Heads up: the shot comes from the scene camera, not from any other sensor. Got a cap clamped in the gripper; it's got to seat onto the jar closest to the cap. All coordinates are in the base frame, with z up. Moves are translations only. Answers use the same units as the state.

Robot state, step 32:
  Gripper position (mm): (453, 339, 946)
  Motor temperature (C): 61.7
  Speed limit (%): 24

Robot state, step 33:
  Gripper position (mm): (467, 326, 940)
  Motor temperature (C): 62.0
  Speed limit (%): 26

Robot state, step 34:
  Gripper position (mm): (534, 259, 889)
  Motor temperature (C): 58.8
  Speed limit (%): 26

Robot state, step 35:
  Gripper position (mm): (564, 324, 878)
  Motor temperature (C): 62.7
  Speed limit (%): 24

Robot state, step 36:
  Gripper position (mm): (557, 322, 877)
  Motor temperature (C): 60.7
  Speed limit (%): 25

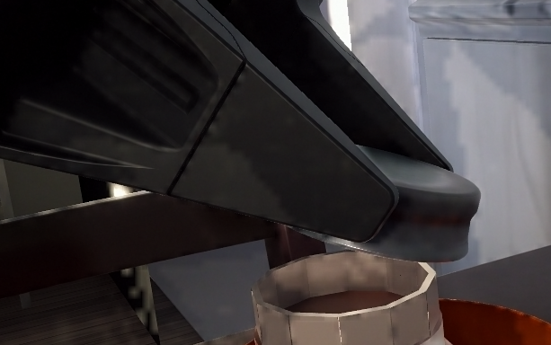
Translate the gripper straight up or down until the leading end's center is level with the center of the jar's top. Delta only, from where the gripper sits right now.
(0, 0, -8)
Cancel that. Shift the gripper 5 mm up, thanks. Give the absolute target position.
(557, 322, 882)
